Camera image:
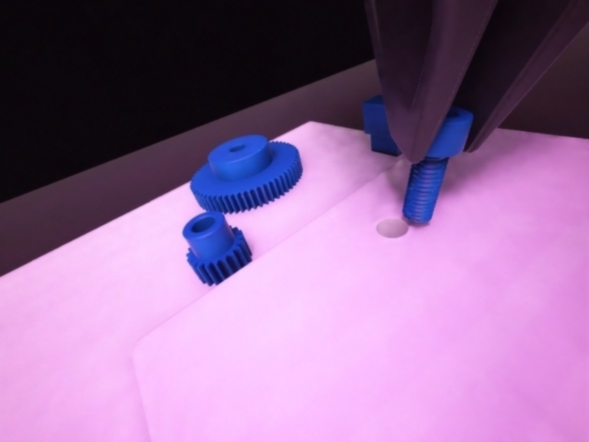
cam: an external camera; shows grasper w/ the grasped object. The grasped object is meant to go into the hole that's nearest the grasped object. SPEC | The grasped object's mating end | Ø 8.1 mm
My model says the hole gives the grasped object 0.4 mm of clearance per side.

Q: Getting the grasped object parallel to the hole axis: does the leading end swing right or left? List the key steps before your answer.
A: Leading end at [416, 214]
20 mm back along its center line: [432, 148]
If it were straight, that would be at [420, 149]
The difference has a component of 13.0 px right
At about 4.58 px/mm, that's 13.0 / 4.58 = 2.8 mm
Its top leans asin(2.8 / 20) = 8° that way, so its leading end points left
=> Right
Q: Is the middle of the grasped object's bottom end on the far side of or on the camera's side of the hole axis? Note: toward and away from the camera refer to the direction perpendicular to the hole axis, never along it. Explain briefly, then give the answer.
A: Leading end at [416, 214], hole at [391, 227]
Gap along the axis ≈ 3.4 mm
Pushed straight in, it lands at [416, 223]
Its miss has a component of 4.8 px away from the camera
Scale that way ≈ 2.19 px/mm
Offset = 4.8 / 2.19 = 2.2 mm
=> Far side
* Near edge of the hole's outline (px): [391, 237]
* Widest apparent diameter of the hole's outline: 32 px
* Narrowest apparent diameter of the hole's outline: 20 px
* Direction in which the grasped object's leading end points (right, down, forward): [0.08, 0.78, 0.62]
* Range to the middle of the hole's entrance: 8.6 cm
